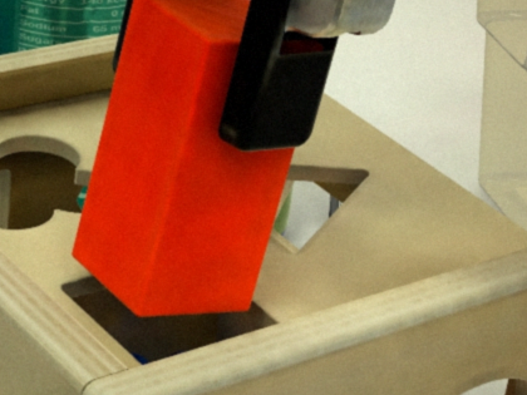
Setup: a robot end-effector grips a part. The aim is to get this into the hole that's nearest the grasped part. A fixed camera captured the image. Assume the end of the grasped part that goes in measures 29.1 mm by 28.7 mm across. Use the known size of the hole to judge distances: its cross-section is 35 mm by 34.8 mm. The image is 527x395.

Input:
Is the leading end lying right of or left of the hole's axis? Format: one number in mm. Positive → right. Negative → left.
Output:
-2.9

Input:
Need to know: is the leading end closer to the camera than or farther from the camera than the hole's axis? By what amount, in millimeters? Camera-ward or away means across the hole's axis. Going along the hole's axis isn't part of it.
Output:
2.0 mm farther

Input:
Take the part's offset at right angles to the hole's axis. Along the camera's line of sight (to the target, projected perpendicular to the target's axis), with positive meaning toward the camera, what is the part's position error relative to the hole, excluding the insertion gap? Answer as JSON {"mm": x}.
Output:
{"mm": -2.0}

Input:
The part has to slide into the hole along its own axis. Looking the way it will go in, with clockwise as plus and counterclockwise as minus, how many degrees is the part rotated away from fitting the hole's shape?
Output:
+3°

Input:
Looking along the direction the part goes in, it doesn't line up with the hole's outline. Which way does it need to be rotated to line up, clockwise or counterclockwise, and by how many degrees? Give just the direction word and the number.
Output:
counterclockwise 3

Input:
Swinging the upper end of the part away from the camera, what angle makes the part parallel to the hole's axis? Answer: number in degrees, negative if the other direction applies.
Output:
-8

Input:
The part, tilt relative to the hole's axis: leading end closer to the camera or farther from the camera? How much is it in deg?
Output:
8° closer

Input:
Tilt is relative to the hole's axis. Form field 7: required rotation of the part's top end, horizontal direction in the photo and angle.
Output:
Left, 8°

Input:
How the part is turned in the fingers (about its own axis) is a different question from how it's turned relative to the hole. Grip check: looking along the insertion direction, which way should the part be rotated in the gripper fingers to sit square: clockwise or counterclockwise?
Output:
Counterclockwise

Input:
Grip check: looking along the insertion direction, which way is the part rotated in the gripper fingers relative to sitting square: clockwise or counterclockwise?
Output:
Clockwise

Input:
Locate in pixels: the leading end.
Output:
(159, 284)

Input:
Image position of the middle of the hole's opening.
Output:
(170, 306)

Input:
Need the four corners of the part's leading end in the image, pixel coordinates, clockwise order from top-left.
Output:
(68, 255), (179, 252), (250, 313), (137, 319)

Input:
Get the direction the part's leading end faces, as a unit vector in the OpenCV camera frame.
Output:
[-0.25, 0.89, 0.39]

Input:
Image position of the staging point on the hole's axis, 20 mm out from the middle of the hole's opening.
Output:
(179, 225)

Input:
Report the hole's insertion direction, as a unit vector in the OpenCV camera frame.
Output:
[-0.11, 0.84, 0.53]

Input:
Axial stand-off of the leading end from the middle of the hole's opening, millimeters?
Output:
3.9 mm

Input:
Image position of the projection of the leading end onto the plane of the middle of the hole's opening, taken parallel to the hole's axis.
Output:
(157, 300)

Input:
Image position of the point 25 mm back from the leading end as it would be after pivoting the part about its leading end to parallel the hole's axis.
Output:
(170, 181)
